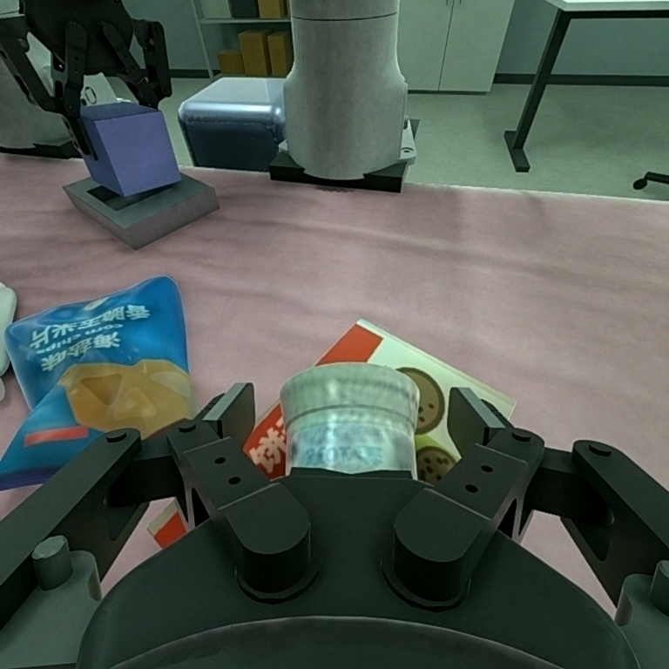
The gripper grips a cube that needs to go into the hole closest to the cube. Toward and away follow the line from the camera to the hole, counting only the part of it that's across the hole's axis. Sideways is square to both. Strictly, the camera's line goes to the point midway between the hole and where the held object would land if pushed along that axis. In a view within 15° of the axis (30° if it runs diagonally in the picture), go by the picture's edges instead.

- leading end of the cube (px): [138, 180]
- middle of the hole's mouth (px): [129, 189]
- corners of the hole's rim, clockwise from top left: [85, 191], [141, 170], [173, 186], [116, 211]
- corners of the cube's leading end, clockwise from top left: [92, 181], [149, 167], [182, 180], [124, 197]
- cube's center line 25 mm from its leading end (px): [129, 156]
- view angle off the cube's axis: 73°
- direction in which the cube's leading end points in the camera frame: [-0.02, 0.73, 0.69]
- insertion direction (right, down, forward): [0.03, 0.65, 0.76]
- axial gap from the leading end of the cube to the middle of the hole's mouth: 6 mm
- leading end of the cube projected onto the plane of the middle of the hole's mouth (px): [140, 186]
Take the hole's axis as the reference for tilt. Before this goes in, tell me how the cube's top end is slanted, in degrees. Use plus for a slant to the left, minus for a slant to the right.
-6°
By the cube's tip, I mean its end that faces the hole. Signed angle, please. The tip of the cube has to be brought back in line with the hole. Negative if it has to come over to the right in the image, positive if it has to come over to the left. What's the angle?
-6°
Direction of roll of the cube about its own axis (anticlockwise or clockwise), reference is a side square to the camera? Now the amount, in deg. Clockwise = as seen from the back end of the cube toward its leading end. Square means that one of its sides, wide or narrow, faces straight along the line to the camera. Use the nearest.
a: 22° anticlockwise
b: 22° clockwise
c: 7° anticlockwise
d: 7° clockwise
a
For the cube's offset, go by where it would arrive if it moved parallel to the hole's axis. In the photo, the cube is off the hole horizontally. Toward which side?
The right side
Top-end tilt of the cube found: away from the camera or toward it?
The top end is tilted 4° away from the camera.
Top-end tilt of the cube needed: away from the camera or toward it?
The top end needs tilting 4° toward the camera.
